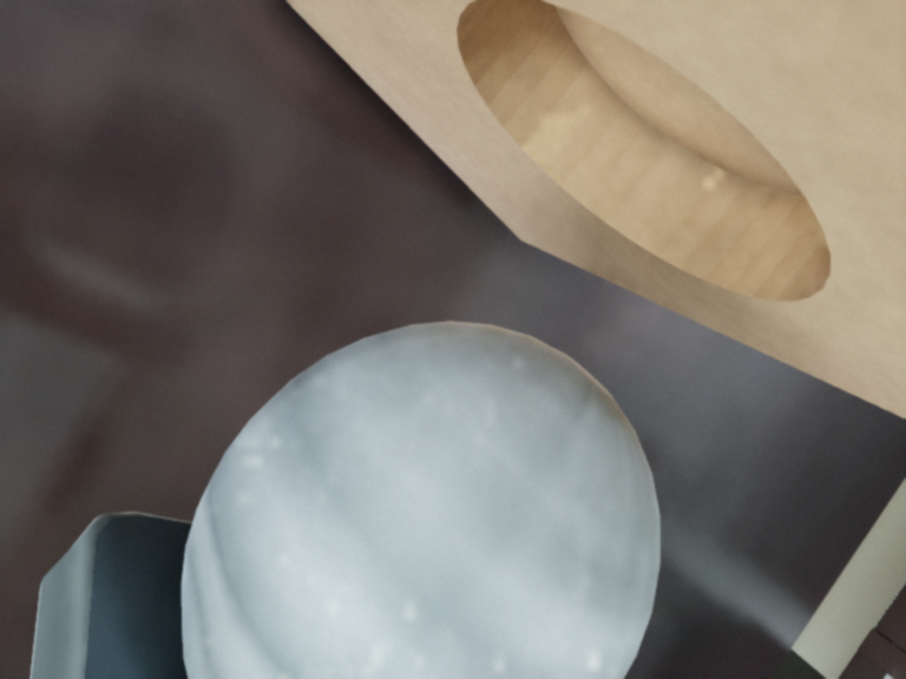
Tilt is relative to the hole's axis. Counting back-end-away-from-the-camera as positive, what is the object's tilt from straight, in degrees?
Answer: 10 degrees
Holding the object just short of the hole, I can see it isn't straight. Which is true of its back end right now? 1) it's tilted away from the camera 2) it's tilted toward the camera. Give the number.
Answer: 1
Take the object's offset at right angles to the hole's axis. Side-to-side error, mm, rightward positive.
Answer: 12 mm
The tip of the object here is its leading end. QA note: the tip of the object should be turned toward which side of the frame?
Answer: Left
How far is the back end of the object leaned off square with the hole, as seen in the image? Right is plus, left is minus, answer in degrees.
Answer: -4°
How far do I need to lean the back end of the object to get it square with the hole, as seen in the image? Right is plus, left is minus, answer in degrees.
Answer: 4°
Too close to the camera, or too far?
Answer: Too far.
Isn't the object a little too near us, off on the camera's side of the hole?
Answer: No
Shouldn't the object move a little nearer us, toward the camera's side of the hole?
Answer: Yes
